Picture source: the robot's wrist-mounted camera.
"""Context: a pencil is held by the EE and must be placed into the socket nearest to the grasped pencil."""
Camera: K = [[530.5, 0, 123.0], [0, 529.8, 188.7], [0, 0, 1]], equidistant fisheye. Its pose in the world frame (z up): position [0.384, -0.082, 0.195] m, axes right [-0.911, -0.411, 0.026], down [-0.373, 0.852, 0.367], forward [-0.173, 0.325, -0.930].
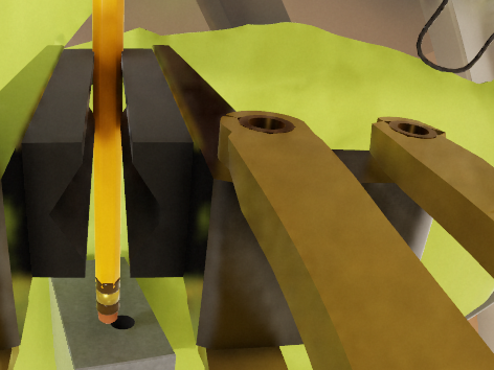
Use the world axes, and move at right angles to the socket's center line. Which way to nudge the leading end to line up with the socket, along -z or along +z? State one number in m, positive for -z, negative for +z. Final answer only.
0.0064
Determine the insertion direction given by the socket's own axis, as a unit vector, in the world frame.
[-0.40, 0.91, 0.00]
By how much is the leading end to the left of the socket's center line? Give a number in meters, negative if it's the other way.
0.0047
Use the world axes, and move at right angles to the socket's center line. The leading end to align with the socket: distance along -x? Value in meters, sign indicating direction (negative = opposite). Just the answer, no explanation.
0.0044
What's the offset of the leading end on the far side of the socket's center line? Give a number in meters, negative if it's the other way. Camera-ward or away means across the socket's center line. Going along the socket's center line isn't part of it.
-0.0065
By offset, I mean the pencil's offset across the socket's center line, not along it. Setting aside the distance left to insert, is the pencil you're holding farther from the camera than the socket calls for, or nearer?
Nearer
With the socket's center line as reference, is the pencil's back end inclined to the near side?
yes
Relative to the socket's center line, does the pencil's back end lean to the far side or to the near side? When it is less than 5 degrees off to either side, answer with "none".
near side
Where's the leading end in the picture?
x=108, y=319
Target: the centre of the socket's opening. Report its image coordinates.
x=122, y=322
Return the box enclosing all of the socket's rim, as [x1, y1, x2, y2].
[109, 315, 134, 329]
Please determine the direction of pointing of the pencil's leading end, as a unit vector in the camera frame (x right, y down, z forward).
[-0.01, 0.87, 0.50]
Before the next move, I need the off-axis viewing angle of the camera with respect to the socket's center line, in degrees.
54
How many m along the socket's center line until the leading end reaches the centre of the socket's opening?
0.0057 m
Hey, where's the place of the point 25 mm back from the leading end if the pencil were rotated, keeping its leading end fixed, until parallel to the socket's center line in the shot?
x=107, y=250
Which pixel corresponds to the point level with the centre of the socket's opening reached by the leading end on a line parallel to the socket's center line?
x=108, y=333
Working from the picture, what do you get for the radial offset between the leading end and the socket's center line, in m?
0.0080
